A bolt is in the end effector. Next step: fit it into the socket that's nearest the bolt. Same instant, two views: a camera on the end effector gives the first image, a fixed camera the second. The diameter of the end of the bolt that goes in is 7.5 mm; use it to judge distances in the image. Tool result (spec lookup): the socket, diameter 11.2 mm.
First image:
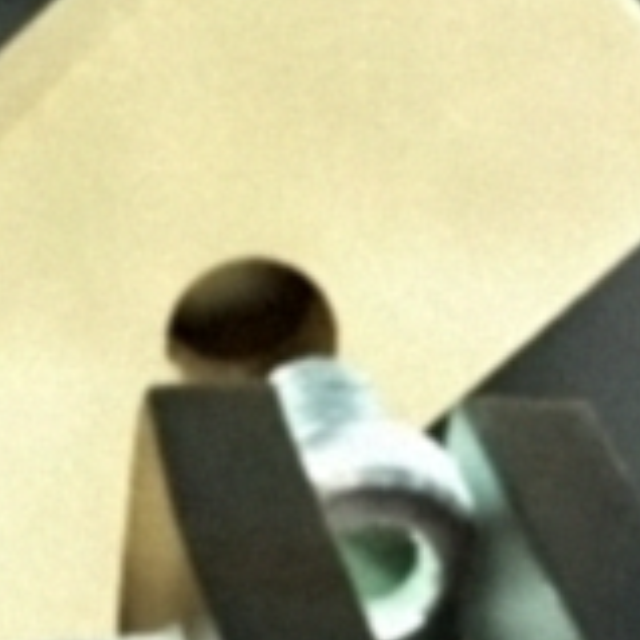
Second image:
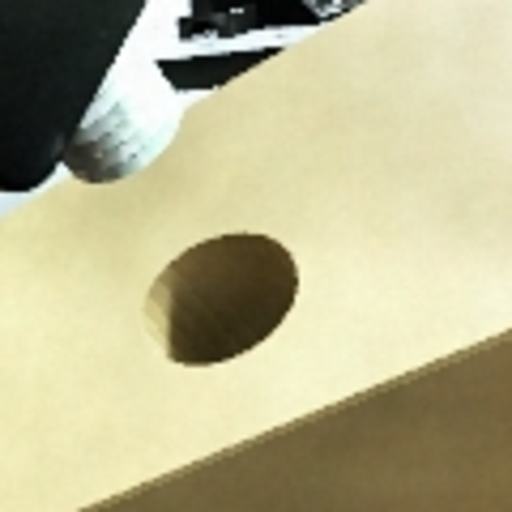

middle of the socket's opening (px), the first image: (251, 341)
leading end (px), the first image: (316, 419)
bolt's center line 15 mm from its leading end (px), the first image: (351, 516)
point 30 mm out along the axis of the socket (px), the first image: (300, 500)
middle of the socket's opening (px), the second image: (216, 297)
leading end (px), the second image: (120, 131)
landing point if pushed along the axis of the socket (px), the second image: (247, 294)
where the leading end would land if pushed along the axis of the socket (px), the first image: (285, 330)

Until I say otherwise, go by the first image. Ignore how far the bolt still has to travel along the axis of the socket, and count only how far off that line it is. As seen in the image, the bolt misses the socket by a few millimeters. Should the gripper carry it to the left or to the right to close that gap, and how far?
To the left, 2.2 mm

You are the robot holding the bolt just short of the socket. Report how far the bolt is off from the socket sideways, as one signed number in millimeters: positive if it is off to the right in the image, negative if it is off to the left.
+2.2 mm

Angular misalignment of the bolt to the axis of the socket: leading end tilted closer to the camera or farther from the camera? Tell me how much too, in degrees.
2° closer

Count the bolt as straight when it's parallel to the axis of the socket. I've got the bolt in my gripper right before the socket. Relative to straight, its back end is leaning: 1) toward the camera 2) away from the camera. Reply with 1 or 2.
2

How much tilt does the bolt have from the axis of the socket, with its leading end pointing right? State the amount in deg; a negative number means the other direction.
-1

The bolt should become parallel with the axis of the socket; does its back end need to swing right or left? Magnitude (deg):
1° left

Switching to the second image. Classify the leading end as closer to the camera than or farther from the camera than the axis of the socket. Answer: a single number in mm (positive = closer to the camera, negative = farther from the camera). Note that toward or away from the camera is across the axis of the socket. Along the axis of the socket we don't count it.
1.4

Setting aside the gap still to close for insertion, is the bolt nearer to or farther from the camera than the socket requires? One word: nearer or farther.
nearer
